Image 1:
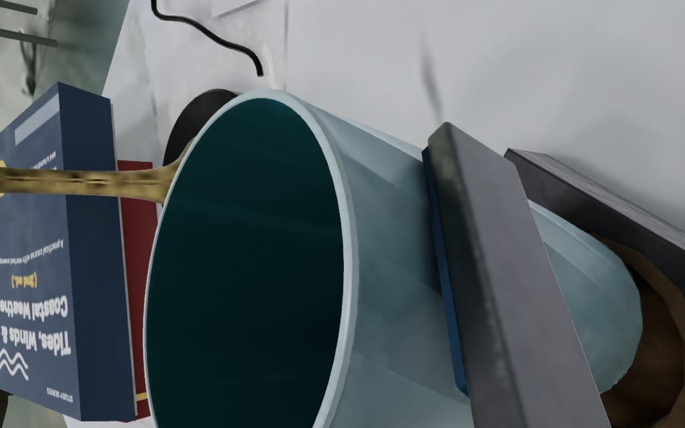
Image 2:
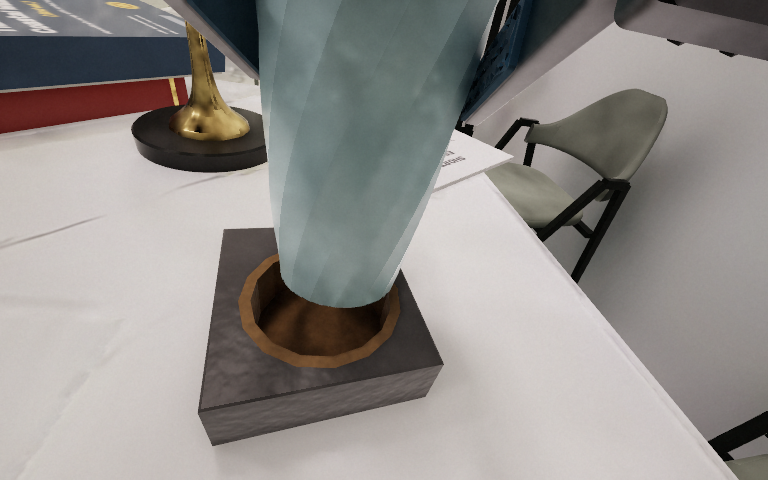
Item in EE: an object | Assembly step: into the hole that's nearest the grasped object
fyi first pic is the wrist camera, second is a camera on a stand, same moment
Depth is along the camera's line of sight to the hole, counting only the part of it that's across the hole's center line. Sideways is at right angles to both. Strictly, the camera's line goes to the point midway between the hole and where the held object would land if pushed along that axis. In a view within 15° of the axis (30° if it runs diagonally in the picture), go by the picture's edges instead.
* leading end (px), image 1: (554, 313)
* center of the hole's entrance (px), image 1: (571, 345)
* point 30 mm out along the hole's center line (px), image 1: (532, 362)
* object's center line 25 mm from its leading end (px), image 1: (512, 310)
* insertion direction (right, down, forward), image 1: [0.70, -0.01, 0.72]
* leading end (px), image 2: (338, 270)
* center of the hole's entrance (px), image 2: (323, 294)
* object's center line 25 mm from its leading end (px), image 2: (344, 228)
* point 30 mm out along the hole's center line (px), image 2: (327, 250)
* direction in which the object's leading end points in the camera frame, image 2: [-0.19, 0.87, 0.45]
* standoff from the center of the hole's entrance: 7 mm
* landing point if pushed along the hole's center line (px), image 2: (337, 280)
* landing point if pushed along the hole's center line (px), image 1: (563, 310)
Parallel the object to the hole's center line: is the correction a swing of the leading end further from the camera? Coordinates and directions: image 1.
yes
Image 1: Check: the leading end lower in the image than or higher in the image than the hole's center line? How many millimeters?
12 mm higher
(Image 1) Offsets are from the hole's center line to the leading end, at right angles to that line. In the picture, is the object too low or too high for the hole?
It's too high in the picture.
